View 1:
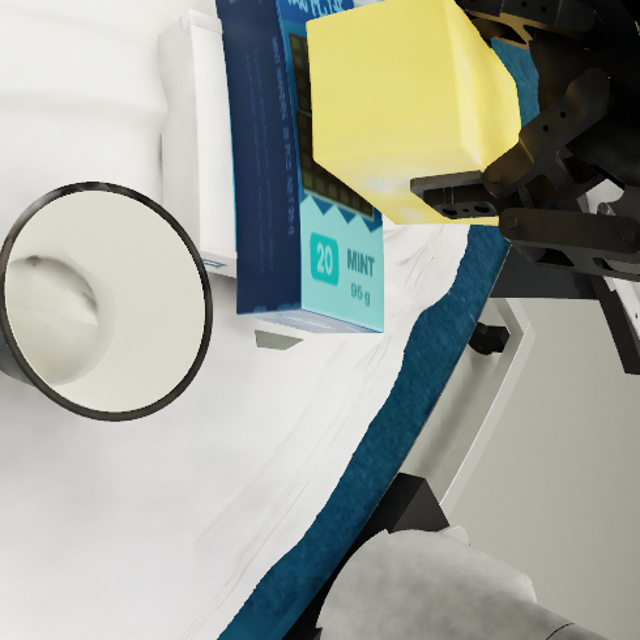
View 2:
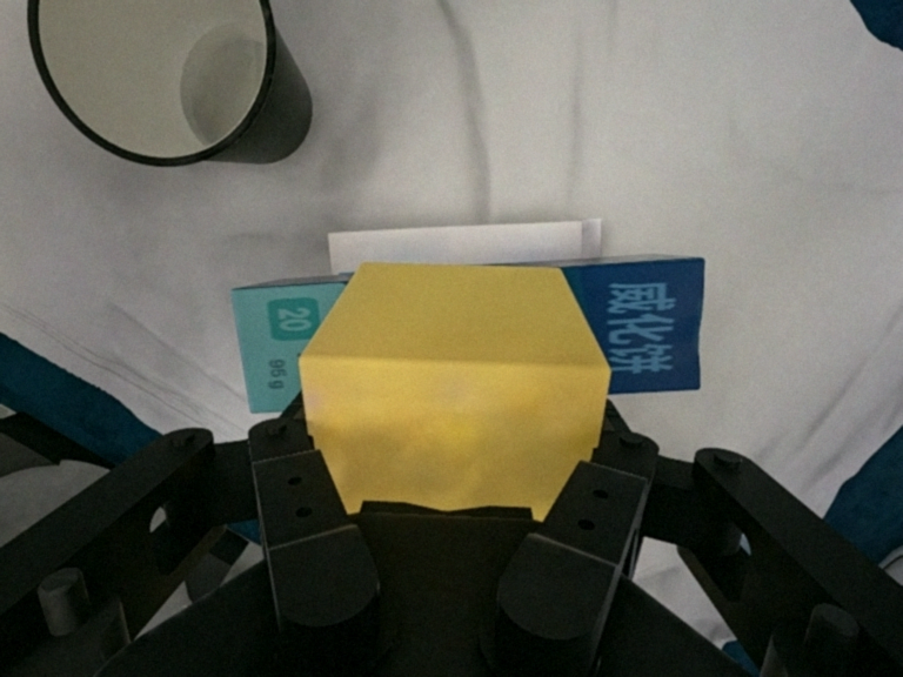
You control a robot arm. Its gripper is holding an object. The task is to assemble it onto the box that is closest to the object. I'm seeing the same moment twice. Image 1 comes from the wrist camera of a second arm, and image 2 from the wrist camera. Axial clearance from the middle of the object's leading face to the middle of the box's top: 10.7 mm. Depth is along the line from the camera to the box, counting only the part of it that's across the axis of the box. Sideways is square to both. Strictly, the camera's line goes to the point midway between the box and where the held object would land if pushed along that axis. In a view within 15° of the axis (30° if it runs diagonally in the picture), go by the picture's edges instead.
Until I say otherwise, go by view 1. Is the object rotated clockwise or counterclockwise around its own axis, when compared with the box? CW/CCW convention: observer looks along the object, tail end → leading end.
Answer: Clockwise
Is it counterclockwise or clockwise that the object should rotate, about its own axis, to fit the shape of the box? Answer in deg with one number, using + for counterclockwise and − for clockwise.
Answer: 5.7
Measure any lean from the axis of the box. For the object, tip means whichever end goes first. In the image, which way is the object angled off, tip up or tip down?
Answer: Tip up
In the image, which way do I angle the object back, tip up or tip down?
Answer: Tip down
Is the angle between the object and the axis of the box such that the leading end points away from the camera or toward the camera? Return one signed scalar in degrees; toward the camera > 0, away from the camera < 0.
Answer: 12.0
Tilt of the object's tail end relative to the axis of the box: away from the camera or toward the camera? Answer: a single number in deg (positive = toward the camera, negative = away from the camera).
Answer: -12.0
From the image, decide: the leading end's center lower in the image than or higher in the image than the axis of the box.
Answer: Lower
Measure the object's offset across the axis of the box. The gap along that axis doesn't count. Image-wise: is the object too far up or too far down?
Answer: Too far down
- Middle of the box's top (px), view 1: (336, 122)
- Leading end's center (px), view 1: (355, 124)
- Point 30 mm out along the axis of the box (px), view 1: (379, 106)
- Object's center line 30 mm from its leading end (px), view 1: (411, 116)
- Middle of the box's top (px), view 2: (465, 340)
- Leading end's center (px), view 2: (457, 352)
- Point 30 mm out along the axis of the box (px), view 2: (464, 358)
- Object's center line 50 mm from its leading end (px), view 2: (453, 432)
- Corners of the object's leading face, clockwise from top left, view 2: (360, 260), (560, 266), (539, 429), (371, 423)
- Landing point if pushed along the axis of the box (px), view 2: (458, 345)
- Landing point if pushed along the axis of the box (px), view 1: (340, 130)
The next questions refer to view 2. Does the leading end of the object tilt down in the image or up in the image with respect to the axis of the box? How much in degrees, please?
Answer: Up, 14.5°
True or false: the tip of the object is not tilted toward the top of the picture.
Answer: False
